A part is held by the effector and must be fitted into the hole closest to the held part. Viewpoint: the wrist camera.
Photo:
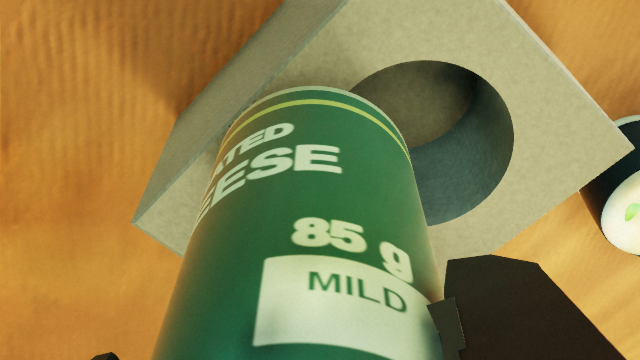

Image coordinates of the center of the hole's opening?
(417,150)
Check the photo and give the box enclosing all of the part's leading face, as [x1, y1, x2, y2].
[217, 84, 409, 255]
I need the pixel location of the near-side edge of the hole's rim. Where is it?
(411,60)
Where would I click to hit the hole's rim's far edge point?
(422,227)
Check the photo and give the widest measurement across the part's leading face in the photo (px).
193 px
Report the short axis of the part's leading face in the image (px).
170 px
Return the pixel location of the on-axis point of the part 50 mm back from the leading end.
(307,346)
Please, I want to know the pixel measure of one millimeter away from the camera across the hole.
4.1
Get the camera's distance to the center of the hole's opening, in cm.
14.0 cm
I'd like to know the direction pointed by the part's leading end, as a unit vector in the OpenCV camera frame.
[0.01, -0.48, 0.88]
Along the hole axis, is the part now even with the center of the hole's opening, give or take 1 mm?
No
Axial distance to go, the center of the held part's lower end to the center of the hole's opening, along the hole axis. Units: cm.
0.68 cm
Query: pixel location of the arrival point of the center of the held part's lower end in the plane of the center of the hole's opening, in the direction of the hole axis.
(314,159)
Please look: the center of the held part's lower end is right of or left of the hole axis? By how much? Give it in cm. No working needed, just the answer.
Left, 2.23 cm
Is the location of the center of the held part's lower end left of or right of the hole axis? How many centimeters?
Left, 2.23 cm
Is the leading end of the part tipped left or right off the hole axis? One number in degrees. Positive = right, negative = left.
0
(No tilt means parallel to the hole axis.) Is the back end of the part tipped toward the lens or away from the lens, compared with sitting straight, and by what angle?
Toward the lens, 3°
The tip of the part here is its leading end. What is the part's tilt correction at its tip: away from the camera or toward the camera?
The tip needs 3° toward the camera.
